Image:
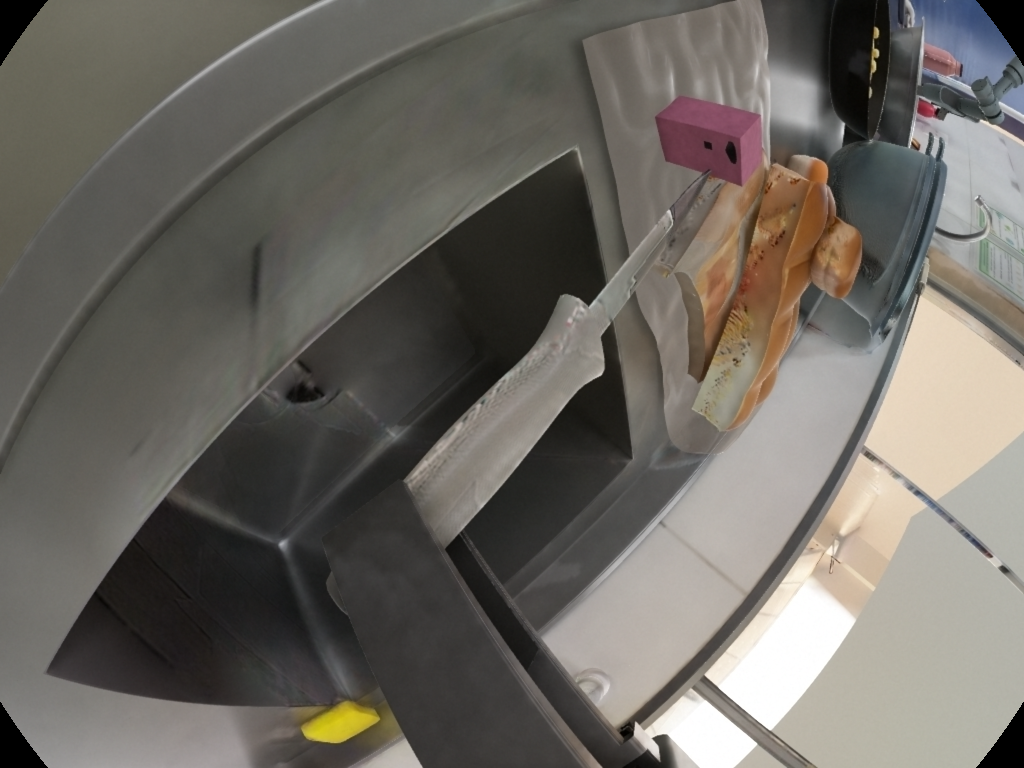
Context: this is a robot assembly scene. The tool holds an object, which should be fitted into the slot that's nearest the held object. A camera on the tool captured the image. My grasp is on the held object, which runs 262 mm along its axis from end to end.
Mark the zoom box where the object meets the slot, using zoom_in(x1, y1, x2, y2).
zoom_in(660, 120, 760, 220)
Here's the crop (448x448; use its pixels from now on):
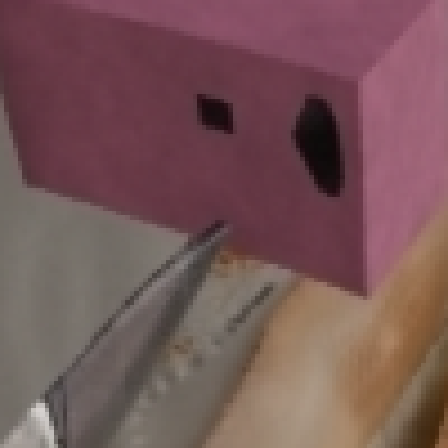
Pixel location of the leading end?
(223, 229)
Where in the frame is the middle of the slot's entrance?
(317, 145)
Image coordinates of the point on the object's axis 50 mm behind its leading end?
(78, 405)
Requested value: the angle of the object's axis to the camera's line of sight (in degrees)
31 degrees
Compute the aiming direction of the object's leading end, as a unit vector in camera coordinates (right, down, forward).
[0.62, -0.71, 0.32]
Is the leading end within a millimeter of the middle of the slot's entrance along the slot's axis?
no
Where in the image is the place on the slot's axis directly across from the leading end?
(249, 221)
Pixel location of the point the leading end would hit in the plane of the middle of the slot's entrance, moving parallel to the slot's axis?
(292, 153)
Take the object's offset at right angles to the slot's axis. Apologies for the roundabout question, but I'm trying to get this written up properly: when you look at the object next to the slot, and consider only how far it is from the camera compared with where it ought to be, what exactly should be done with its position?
Move it closer to the camera
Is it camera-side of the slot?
No.
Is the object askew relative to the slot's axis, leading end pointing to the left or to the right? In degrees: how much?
left, 1 degree
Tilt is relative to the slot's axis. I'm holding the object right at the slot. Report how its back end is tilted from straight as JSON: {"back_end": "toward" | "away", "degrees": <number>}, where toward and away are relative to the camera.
{"back_end": "toward", "degrees": 15}
